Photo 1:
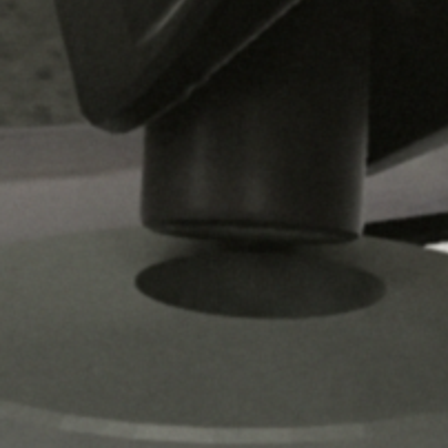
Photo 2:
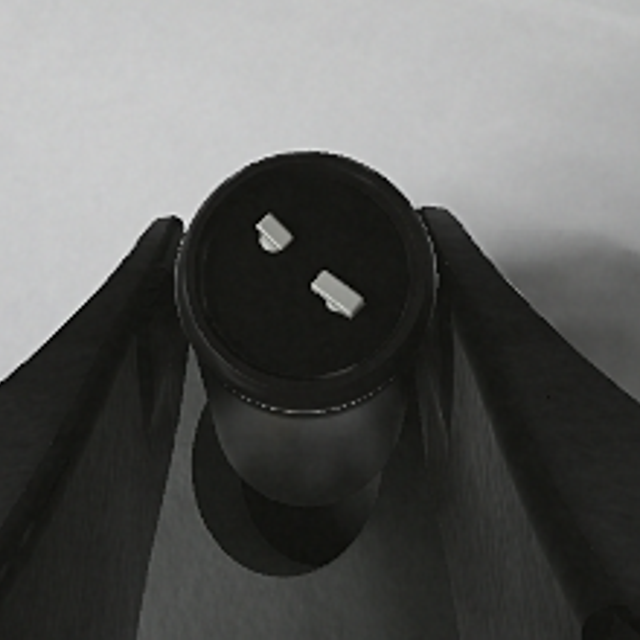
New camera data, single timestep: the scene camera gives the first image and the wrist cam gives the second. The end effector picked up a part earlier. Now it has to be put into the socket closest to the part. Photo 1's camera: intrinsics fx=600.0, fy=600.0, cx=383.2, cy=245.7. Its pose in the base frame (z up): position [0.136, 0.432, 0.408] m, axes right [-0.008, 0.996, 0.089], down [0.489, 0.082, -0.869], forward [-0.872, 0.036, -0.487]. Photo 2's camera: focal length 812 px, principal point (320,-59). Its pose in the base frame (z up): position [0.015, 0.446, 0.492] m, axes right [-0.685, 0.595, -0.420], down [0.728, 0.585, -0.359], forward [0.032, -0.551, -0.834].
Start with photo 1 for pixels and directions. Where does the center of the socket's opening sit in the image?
(265,279)
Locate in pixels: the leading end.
(254,237)
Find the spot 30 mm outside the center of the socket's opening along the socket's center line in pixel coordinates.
(279,10)
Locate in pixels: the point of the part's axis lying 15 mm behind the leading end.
(260,122)
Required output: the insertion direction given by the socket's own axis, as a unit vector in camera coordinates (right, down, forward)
[-0.09, 0.98, 0.20]
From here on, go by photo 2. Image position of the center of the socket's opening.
(285,453)
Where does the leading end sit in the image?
(309,397)
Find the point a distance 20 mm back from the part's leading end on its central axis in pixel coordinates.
(307,345)
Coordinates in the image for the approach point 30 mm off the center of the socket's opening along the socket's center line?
(227,438)
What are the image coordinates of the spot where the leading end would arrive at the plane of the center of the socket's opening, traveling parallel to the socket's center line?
(313,399)
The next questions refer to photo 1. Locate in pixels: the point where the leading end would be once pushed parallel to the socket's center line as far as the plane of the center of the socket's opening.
(253,263)
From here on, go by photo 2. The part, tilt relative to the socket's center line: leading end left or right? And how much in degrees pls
11° left
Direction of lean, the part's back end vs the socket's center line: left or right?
right
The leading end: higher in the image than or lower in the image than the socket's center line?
higher
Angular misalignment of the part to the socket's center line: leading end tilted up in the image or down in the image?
down
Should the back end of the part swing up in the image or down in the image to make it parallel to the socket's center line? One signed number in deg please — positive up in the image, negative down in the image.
-11
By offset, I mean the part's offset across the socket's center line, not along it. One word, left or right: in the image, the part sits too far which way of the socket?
right
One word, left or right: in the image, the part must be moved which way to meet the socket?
left
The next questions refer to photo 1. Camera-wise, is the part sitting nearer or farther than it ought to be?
farther
